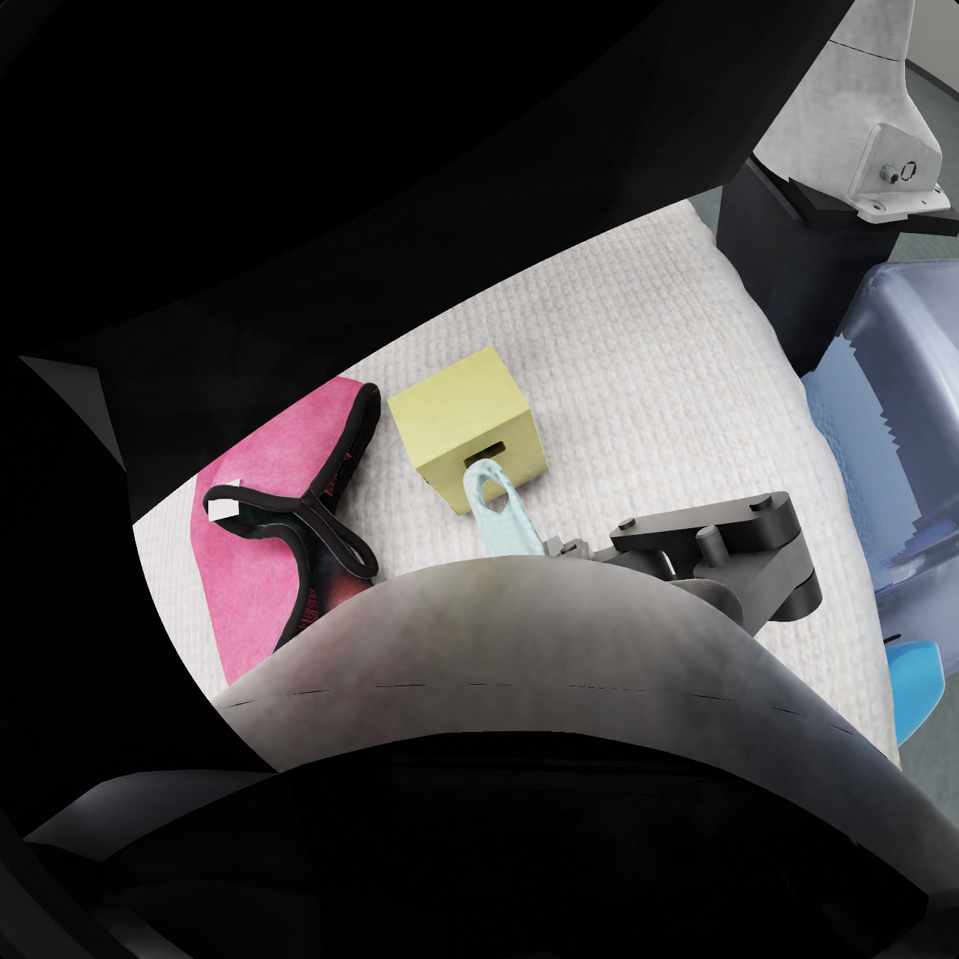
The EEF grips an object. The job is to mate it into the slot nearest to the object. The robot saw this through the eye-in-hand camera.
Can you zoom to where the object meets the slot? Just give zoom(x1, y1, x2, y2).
zoom(410, 400, 560, 550)
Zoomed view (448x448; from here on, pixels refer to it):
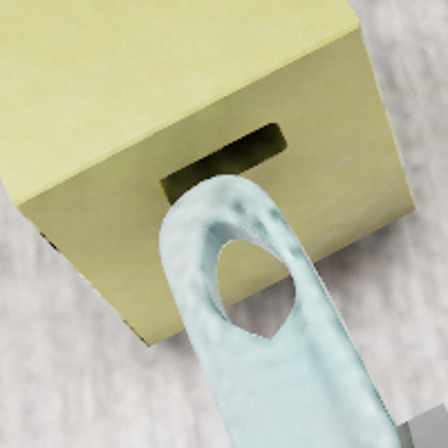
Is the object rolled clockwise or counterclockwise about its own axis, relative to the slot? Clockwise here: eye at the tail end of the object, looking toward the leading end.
counterclockwise
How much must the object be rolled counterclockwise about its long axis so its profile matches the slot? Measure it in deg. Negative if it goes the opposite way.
-3.5
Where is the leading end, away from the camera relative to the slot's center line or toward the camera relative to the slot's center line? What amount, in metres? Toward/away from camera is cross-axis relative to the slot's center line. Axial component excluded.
toward, 0.0059 m
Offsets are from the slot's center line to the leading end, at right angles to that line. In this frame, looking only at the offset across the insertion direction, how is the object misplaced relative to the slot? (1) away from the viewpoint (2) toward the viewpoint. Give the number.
2
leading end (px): [205, 193]
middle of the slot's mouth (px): [223, 165]
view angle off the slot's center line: 60.9°
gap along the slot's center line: 0.0063 m
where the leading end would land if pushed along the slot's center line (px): [189, 160]
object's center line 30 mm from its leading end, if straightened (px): [288, 365]
